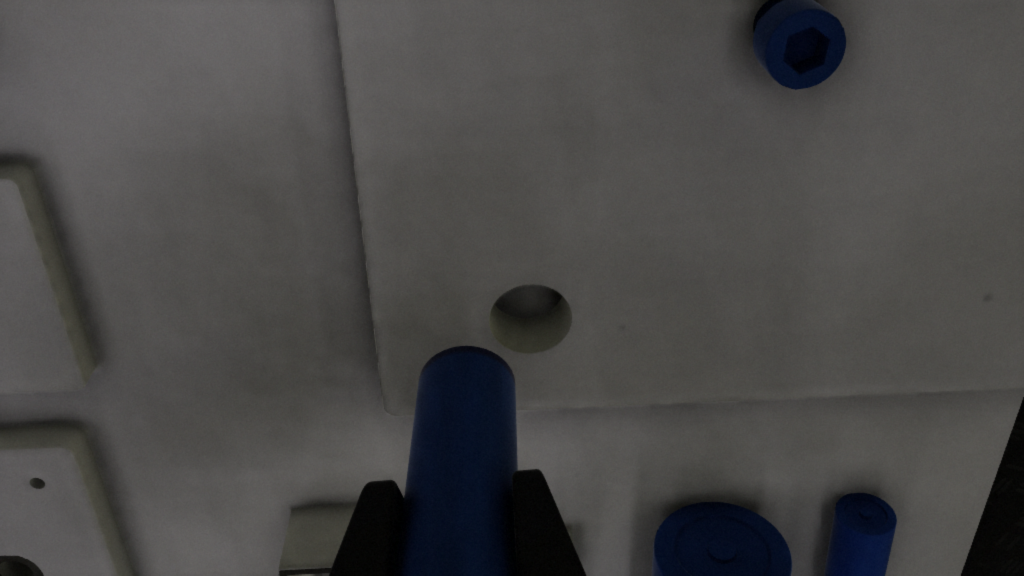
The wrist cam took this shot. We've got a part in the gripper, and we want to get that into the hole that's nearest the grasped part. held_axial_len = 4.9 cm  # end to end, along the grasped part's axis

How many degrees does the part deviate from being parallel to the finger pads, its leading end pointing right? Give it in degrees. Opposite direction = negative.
+1

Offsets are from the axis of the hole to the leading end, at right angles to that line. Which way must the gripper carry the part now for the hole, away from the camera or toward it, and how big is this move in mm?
Away from the camera, 11 mm.

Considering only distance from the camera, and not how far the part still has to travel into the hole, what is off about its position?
It is too close to the camera

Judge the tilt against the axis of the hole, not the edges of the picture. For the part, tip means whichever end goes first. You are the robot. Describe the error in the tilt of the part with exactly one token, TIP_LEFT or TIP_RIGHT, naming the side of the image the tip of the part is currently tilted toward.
TIP_RIGHT

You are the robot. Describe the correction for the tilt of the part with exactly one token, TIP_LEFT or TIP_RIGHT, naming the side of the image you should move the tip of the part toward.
TIP_LEFT

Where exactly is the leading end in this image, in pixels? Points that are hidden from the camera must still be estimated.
(467, 383)

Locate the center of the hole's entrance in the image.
(530, 320)

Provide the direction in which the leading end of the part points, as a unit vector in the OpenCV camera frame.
[-0.01, -0.52, 0.86]

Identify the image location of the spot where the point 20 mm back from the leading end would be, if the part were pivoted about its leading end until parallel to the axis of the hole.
(467, 467)

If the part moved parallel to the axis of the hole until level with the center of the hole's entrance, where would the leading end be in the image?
(466, 277)
